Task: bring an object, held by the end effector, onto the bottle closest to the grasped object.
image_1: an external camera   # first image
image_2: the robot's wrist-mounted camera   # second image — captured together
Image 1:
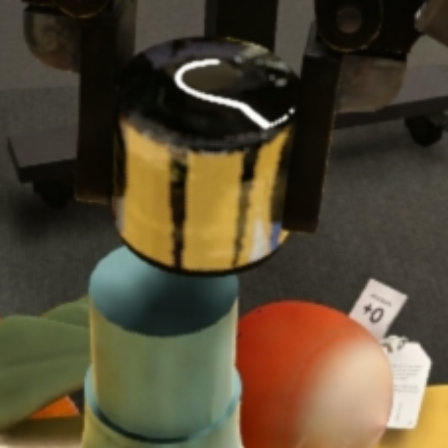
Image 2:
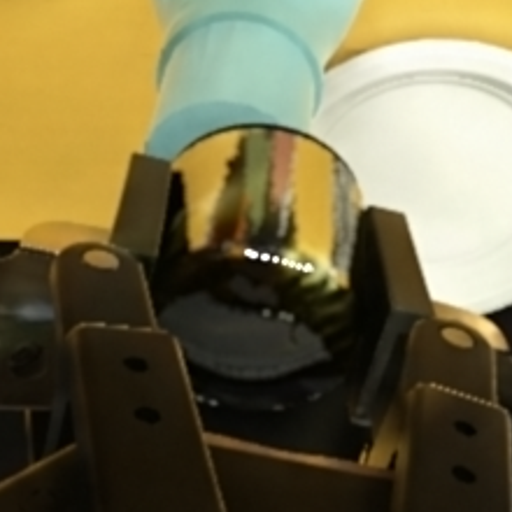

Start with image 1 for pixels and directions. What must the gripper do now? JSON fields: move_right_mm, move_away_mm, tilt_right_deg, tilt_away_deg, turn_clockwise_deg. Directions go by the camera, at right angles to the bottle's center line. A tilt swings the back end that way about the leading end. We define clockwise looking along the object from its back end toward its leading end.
{"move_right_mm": -7.6, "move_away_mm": -4.6, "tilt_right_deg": 0, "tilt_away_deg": 0, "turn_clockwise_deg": 0}
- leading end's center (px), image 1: (201, 220)
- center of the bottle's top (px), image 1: (163, 285)
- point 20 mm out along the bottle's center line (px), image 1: (165, 212)
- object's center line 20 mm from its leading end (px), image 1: (205, 142)
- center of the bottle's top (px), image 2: (224, 172)
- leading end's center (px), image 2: (261, 204)
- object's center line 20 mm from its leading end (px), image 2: (253, 279)
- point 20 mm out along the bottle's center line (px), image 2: (214, 239)
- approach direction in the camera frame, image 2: [0.05, -0.67, 0.74]
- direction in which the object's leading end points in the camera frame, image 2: [0.05, -0.66, 0.75]
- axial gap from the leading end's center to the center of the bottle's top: 14.2 mm
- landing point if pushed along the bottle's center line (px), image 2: (266, 158)
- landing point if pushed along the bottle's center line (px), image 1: (199, 271)
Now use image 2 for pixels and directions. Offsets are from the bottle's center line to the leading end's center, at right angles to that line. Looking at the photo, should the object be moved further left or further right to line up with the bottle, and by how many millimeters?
Further left, 7.6 mm
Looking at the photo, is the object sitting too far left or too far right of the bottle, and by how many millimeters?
Too far right, 7.6 mm
